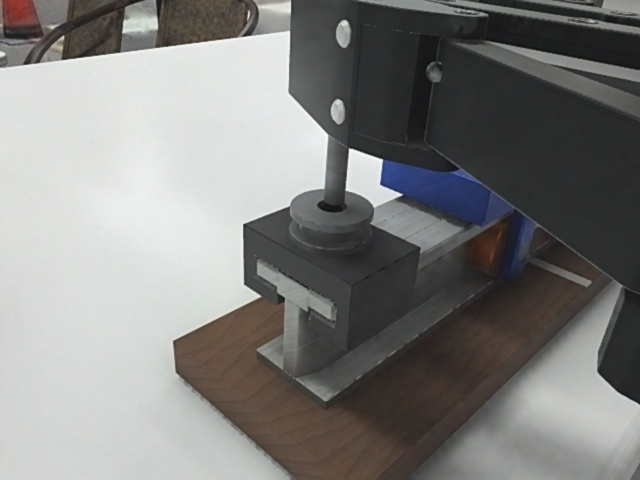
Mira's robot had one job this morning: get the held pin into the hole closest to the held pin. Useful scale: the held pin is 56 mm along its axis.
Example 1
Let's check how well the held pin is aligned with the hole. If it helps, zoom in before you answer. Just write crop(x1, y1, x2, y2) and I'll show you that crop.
crop(290, 130, 390, 230)
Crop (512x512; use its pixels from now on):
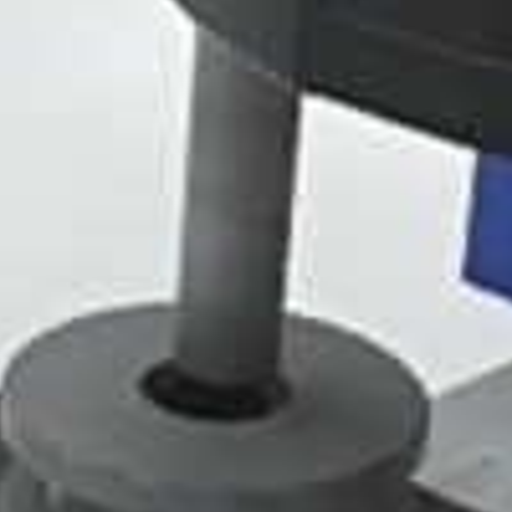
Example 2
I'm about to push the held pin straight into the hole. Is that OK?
Yes. It's lined up and straight, so guide it straight in.
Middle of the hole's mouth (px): (216, 388)
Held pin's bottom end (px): (224, 373)
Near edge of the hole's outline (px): (214, 417)
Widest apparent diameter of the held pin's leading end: 109 px
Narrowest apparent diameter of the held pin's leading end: 47 px
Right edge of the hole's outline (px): (282, 393)
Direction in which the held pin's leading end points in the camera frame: [-0.06, 0.87, 0.49]
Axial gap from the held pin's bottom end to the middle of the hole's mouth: 1.0 mm
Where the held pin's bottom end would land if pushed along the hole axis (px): (223, 390)
